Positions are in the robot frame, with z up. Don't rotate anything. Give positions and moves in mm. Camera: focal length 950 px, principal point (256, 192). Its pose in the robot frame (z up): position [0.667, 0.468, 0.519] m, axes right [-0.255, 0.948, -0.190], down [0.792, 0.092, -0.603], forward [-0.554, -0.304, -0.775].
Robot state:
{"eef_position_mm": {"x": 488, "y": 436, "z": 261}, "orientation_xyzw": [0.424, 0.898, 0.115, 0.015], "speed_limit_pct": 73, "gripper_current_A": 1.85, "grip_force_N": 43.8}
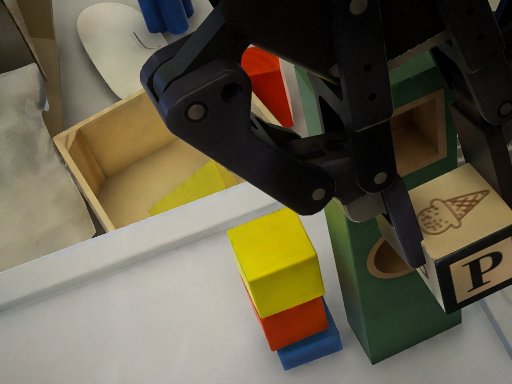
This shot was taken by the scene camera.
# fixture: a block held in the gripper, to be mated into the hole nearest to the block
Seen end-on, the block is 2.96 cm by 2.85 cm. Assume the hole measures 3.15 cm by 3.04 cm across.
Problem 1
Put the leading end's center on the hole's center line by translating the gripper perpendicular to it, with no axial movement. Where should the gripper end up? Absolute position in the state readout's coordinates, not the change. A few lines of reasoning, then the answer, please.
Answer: Now at {"x": 488, "y": 436, "z": 261}
Move by {"x": 0, "y": 1, "z": 3}
x: 488 + 0 = 488
y: 436 + 1 = 437
z: 261 + 3 = 264
So: {"x": 488, "y": 437, "z": 264}
